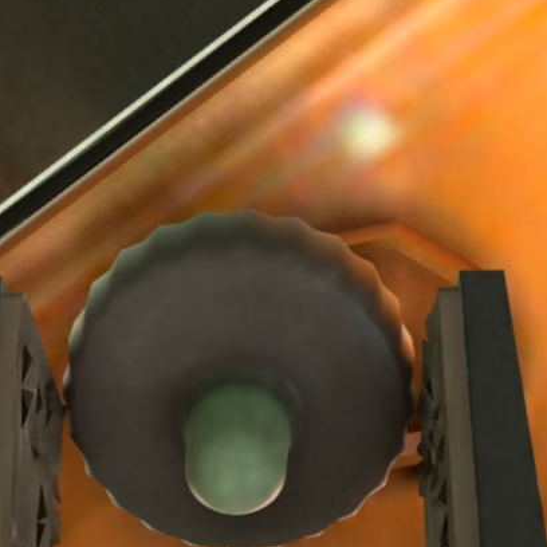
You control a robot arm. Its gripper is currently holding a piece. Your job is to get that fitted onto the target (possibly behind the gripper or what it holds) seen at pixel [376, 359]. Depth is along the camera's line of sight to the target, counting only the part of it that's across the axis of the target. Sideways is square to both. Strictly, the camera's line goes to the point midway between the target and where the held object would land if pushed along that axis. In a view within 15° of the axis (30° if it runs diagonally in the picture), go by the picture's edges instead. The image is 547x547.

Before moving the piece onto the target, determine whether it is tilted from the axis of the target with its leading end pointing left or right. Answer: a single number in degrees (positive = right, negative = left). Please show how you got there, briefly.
Leading end at [243, 365]
20 mm back along its center line: [236, 460]
If it were straight, that would be at [201, 443]
The difference has a component of 38.5 px right
At about 10.81 px/mm, that's 38.5 / 10.81 = 3.6 mm
Its rear end leans asin(3.6 / 20) = 10° that way, so its leading end points left
Final answer: -10

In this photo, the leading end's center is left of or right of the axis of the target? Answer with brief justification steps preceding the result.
Leading end at [243, 365], target at [376, 359]
Gap along the axis ≈ 19.0 mm
Pushed straight on, it lands at [274, 307]
Its miss has a component of 114.1 px left
Scale that way ≈ 8.52 px/mm
Offset = 114.1 / 8.52 = 13.4 mm
Final answer: Left

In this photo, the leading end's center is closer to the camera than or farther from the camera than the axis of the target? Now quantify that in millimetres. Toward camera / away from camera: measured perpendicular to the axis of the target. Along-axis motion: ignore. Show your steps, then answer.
Leading end at [243, 365], target at [376, 359]
Gap along the axis ≈ 19.0 mm
Pushed straight on, it lands at [274, 307]
Its miss has a component of 9.2 px closer to the camera
Scale that way ≈ 7.93 px/mm
Offset = 9.2 / 7.93 = 1.2 mm
Final answer: Closer, 1.2 mm

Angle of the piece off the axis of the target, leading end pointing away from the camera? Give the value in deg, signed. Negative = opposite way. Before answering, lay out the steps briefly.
If it were straight, the piece would be seen about 24° from end-on
It's seen about 26° from end-on
Its rear end leans 26 - 24 = 2° farther from the camera, so its leading end points closer to the camera
Final answer: -2
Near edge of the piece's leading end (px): [302, 215]
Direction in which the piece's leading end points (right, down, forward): [-0.06, -0.41, 0.91]
